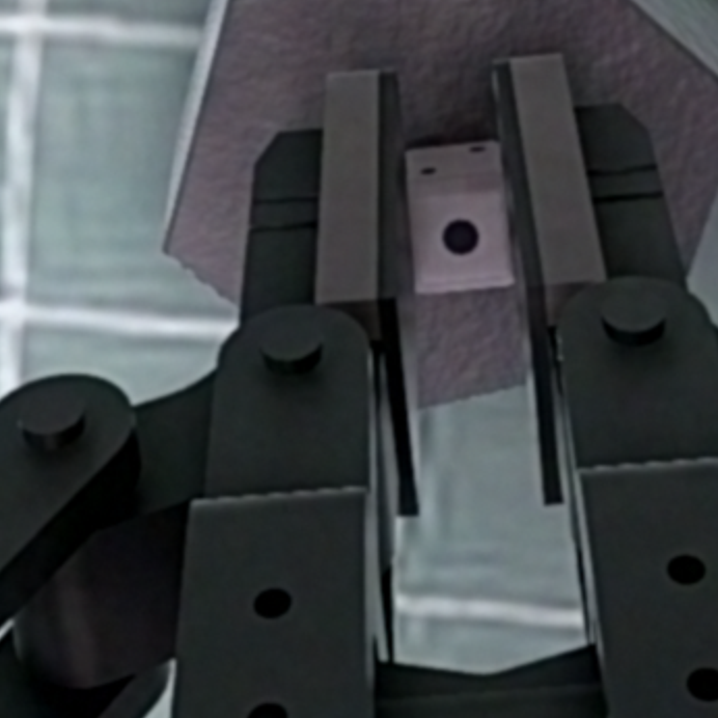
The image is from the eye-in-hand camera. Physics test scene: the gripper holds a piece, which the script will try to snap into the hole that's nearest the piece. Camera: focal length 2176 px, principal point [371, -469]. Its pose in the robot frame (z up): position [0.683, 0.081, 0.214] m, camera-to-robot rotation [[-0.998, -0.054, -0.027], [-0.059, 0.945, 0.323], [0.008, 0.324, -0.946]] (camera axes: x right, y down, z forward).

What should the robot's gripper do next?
Tilt the piece's tail end 16° away from the viewer, pivoting on its leading end. Turn it 10° anticlockwise, as seen from its tail end. Then guide it straight in.
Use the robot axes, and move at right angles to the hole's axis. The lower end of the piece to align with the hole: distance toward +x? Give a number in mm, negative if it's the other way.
0
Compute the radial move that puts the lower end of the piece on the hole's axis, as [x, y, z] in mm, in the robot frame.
[0.3, -0.1, 0.0]
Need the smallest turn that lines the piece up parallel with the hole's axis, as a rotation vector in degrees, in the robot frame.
[-16, -2, 0]
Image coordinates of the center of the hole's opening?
[453, 181]
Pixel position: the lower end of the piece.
[457, 195]
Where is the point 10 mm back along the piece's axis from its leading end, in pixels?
[460, 231]
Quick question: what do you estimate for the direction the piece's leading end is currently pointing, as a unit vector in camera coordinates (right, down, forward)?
[0.02, -0.05, 1.00]
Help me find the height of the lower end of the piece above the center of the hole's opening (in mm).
2 mm
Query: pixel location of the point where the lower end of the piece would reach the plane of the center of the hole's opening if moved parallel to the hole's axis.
[456, 183]
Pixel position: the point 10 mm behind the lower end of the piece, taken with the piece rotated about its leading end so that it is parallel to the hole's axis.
[462, 257]
